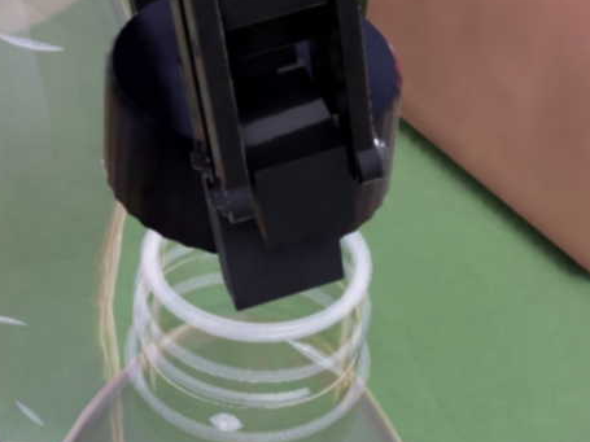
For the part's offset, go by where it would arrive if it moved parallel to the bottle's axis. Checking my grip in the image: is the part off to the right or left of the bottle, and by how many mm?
Left, 2.2 mm

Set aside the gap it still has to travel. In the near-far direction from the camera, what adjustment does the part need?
Move it nearer the camera.
